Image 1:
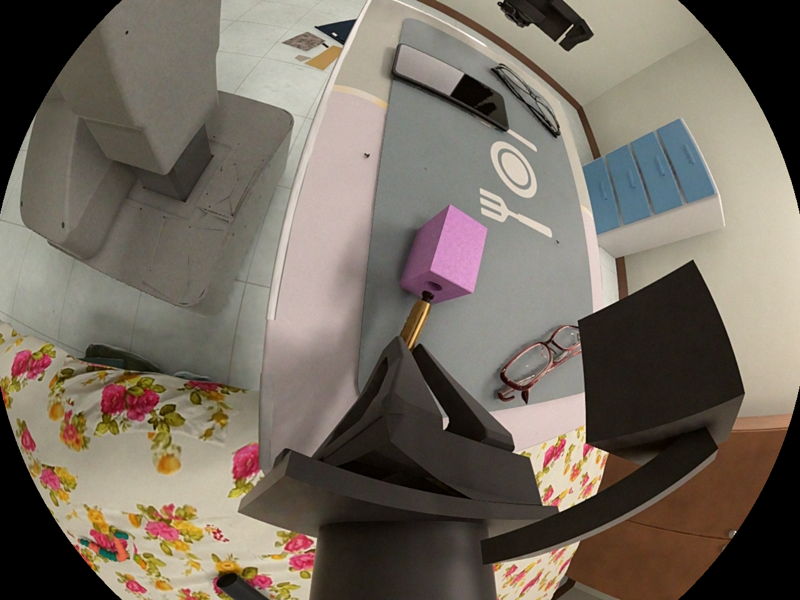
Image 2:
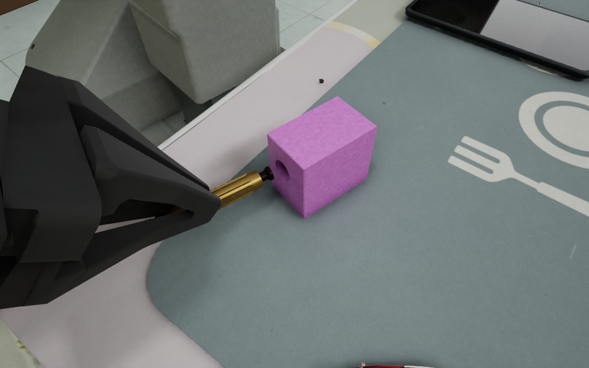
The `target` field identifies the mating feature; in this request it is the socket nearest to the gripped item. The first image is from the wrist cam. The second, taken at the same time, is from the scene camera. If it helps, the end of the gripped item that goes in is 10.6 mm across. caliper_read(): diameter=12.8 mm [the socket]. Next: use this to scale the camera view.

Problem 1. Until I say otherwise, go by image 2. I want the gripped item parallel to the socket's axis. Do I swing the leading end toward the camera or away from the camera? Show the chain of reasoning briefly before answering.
Leading end at [271, 172]
20 mm back along its center line: [236, 189]
If it were straight, that would be at [238, 191]
The difference has a component of 0.9 px away from the camera
At about 0.46 px/mm, that's 0.9 / 0.46 = 2.0 mm
Its rear end leans asin(2.0 / 20) = 6° that way, so its leading end points toward the camera
Answer: away

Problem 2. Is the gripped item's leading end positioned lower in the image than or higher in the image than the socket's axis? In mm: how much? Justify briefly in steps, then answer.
Leading end at [271, 172], socket at [282, 170]
Gap along the axis ≈ 6.1 mm
Pushed straight in, it lands at [280, 167]
Its miss has a component of 3.9 px up in the image
Scale that way ≈ 1.9 px/mm
Offset = 3.9 / 1.9 = 2.1 mm
Answer: higher, 2.1 mm

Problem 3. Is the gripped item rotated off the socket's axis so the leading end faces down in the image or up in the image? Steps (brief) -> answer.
Leading end at [271, 172]
20 mm back along its center line: [236, 189]
If it were straight, that would be at [238, 191]
The difference has a component of 2.5 px up in the image
At about 1.99 px/mm, that's 2.5 / 1.99 = 1.3 mm
Its rear end leans asin(1.3 / 20) = 4° that way, so its leading end points down in the image
Answer: down
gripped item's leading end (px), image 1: [428, 293]
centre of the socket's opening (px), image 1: [432, 286]
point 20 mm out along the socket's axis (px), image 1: [423, 316]
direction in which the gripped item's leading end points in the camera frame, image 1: [0.42, -0.86, 0.29]
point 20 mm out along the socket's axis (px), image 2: [250, 188]
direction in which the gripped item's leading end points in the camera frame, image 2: [0.86, -0.44, 0.27]
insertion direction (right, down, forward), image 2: [0.80, -0.48, 0.36]
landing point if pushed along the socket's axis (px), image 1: [431, 284]

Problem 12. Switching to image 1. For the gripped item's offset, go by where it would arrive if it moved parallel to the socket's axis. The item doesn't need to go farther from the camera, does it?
Yes, it does.

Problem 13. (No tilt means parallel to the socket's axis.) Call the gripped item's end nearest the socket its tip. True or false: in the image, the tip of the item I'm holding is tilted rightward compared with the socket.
True
